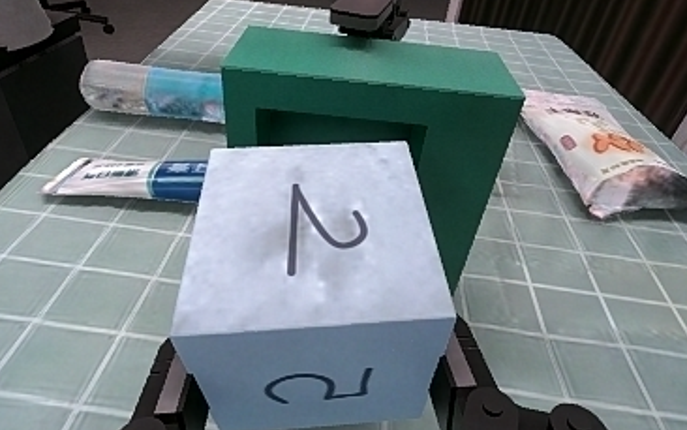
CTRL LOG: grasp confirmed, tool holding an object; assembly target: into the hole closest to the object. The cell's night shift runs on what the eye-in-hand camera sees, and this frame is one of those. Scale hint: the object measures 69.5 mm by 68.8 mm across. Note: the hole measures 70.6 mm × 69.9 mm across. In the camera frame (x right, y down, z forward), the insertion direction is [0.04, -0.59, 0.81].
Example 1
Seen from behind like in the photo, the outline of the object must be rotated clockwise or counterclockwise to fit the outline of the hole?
clockwise
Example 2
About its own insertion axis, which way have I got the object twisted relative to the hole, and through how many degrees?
Counterclockwise, through 5 degrees.
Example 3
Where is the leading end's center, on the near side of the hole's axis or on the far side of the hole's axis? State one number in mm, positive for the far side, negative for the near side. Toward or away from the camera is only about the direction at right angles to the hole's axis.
-3.0
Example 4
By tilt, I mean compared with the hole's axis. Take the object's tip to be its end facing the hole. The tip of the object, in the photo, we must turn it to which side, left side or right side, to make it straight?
right
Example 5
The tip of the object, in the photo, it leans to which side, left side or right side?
left
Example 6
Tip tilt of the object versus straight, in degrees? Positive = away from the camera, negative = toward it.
-6°
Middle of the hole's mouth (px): (335, 184)
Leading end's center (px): (313, 210)
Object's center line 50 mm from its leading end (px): (317, 322)
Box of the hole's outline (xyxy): [255, 107, 427, 246]
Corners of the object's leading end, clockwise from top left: (210, 147), (407, 140), (391, 257), (240, 265)
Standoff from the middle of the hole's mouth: 23.1 mm
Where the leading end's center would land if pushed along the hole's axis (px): (319, 177)
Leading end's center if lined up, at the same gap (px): (331, 218)
